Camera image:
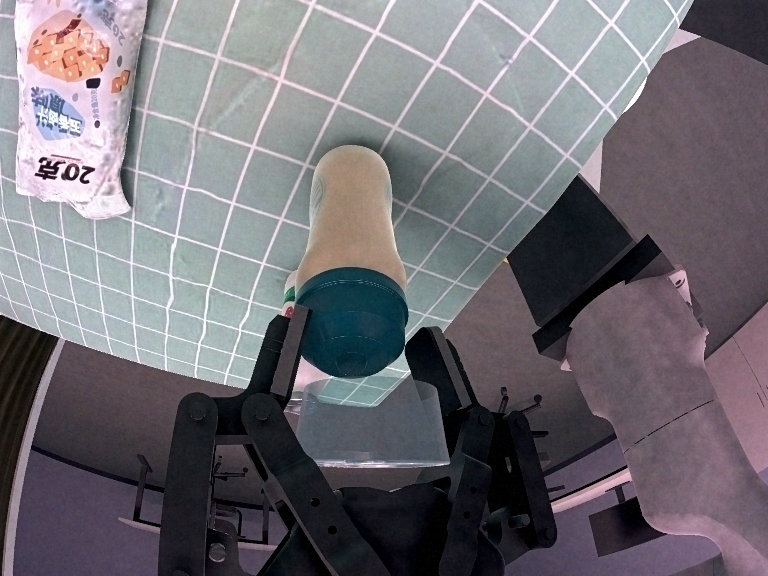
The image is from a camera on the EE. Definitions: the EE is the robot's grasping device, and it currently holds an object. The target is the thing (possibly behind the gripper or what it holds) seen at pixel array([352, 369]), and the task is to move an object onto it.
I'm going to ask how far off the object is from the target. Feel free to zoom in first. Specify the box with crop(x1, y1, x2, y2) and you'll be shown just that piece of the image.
crop(220, 300, 440, 520)
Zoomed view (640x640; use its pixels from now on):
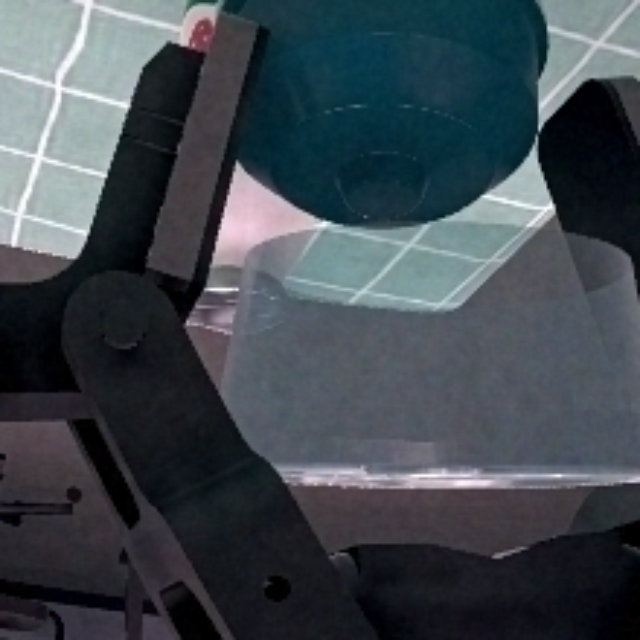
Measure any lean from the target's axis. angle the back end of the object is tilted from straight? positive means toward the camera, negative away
-14.7°
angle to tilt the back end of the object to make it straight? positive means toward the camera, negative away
+14.7°
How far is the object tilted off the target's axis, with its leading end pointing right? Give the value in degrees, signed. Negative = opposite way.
3.6
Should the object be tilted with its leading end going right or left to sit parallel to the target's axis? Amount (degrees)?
left, 3.6°
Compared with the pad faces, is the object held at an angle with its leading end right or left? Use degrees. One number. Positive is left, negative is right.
-1.8
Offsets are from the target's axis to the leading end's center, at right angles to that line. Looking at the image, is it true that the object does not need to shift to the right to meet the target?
Yes
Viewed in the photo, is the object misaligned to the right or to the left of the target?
Right
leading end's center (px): [438, 272]
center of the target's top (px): [384, 201]
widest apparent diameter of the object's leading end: 389 px
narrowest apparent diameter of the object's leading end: 88 px
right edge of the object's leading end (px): [630, 271]
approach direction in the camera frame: [-0.08, -0.71, 0.70]
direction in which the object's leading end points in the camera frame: [-0.01, -0.87, 0.49]
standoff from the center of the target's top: 10.7 mm
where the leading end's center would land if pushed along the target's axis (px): [433, 199]
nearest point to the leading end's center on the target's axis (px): [386, 274]
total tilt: 15.2°
